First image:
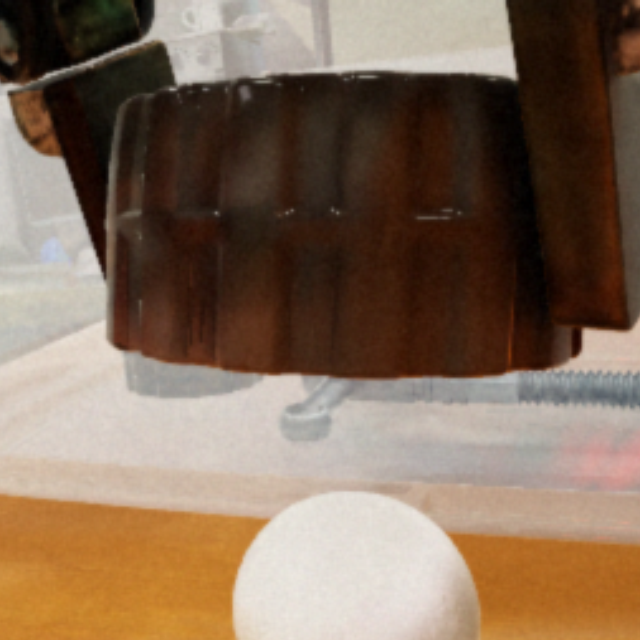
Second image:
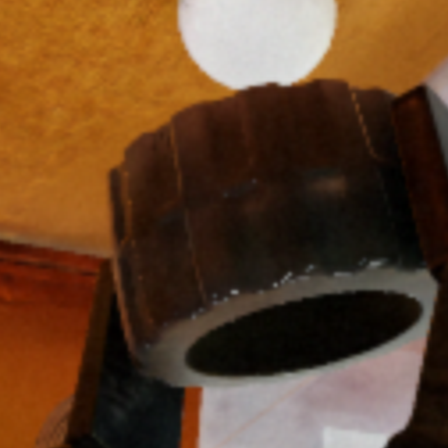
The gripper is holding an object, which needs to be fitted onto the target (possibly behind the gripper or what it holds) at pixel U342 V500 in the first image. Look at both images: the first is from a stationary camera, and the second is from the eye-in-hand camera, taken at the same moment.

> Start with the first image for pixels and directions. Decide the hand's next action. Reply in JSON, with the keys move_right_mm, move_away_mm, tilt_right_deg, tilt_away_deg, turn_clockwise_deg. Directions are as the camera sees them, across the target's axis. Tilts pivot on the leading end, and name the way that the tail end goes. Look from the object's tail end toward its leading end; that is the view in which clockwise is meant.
{"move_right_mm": -0.4, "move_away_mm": 7.2, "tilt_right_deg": -7, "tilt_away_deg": -4, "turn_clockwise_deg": 0}
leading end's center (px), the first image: (331, 344)
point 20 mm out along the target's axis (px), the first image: (330, 370)
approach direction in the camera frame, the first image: [0.13, 0.97, 0.19]
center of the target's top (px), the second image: (272, 69)
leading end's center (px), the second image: (264, 166)
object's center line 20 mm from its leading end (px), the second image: (288, 269)
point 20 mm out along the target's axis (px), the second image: (293, 145)
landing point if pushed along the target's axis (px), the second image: (240, 67)
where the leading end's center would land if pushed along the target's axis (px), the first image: (347, 519)
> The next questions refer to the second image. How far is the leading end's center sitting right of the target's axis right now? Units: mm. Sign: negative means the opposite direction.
-6
